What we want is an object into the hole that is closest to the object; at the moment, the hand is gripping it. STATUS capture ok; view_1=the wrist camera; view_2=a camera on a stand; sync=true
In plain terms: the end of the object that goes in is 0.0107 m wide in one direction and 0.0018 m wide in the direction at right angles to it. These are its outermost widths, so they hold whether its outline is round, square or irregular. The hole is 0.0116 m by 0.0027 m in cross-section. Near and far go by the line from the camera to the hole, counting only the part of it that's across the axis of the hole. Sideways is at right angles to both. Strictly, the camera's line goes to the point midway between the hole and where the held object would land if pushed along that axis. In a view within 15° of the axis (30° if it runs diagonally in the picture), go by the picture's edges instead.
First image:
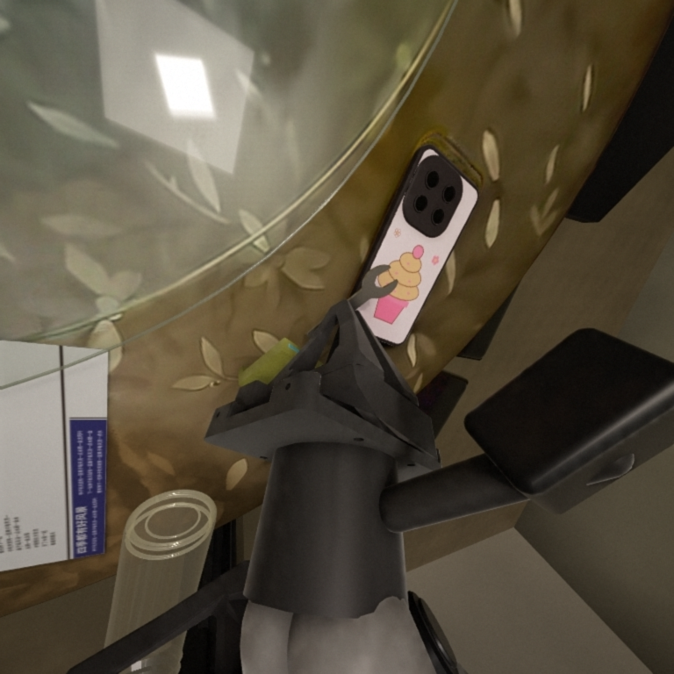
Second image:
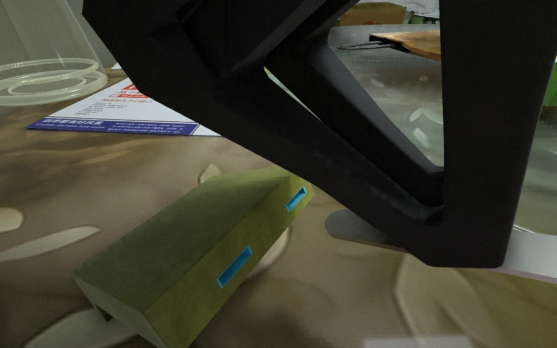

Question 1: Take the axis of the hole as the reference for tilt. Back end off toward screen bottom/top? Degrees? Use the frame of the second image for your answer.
Toward screen bottom, 7°

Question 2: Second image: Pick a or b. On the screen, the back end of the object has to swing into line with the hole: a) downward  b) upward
b

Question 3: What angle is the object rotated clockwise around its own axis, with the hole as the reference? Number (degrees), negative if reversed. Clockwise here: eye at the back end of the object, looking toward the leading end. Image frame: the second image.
-9

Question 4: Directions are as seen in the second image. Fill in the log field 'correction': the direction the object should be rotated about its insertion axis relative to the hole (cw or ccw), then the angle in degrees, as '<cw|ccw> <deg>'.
cw 9

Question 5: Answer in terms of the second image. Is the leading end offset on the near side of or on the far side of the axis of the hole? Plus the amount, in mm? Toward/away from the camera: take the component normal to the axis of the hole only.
0.9 mm to the far side

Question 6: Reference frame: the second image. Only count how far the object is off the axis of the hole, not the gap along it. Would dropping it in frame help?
No

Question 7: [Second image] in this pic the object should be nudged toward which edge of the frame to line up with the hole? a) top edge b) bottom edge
a

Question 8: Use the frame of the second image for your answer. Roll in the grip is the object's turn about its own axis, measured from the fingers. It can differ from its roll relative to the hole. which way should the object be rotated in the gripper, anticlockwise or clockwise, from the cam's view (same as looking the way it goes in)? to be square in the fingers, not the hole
clockwise

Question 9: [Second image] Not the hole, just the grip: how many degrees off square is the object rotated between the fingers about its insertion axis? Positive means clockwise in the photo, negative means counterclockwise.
-5°

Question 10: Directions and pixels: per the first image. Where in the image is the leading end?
(309, 338)

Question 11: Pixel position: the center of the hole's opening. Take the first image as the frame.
(295, 349)

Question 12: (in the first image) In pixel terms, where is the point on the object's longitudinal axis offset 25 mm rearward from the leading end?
(333, 318)

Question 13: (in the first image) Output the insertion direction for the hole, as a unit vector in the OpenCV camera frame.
[-0.73, 0.53, 0.43]

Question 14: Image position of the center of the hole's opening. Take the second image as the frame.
(296, 198)

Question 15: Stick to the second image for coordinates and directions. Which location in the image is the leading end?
(327, 221)

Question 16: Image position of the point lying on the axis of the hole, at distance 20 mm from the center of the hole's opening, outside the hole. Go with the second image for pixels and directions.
(349, 196)

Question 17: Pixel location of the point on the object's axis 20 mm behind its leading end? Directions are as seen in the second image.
(391, 231)

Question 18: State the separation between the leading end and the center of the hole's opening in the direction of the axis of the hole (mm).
11.3

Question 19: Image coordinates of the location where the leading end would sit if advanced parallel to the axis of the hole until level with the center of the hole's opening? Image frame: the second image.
(298, 220)

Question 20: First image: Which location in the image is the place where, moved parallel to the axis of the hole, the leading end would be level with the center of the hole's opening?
(299, 345)

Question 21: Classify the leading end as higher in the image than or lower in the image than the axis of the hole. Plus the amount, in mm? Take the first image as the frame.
0.3 mm higher

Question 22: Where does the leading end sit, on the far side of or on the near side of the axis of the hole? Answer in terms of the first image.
Far side

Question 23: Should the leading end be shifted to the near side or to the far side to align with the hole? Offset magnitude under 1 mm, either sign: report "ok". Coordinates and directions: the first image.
Near side
